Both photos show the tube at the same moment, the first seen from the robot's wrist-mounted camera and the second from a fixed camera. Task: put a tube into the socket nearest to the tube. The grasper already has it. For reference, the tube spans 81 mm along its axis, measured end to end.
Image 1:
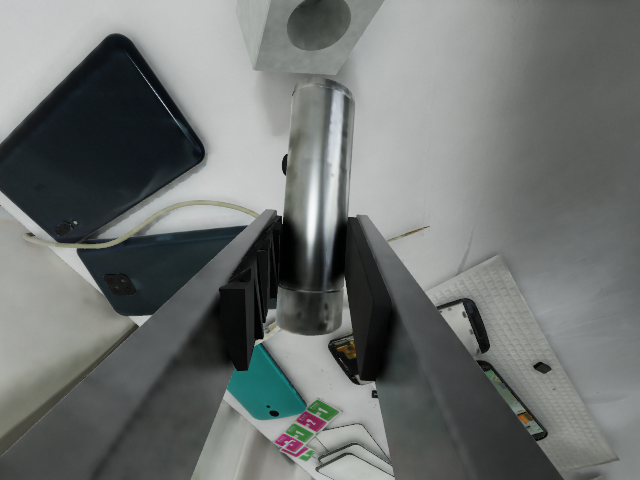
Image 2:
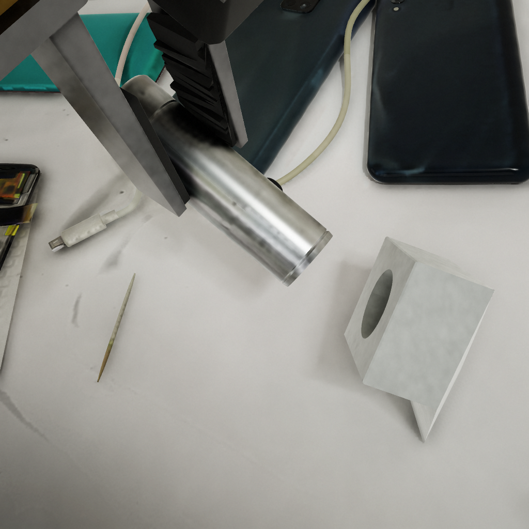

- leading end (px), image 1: (324, 97)
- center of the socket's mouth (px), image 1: (319, 25)
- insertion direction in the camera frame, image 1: [-0.29, -0.96, 0.00]
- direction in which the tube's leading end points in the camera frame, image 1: [0.09, -1.00, 0.01]
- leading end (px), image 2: (310, 261)
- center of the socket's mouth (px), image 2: (376, 303)
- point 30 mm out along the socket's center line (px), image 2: (292, 273)
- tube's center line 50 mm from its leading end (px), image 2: (196, 162)
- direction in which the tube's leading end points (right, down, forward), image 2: [0.75, 0.66, -0.01]
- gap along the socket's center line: 25.8 mm
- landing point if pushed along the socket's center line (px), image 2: (381, 287)
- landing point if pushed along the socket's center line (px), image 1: (304, 27)

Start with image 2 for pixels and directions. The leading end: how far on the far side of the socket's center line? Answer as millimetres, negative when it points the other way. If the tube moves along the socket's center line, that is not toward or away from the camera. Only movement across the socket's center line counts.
0.6

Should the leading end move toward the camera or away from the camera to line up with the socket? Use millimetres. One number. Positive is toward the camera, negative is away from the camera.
0.6

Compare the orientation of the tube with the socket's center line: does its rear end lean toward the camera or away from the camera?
away

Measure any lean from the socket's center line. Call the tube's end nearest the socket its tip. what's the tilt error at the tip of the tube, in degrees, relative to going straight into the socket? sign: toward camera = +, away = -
+4.9°

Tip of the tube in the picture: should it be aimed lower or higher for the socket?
higher

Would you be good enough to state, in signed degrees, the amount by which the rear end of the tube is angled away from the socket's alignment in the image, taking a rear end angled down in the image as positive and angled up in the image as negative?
-21.2°

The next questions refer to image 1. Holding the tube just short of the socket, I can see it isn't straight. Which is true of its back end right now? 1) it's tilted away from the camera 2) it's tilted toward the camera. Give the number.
2

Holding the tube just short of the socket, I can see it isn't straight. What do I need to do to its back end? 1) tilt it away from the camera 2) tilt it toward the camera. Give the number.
1
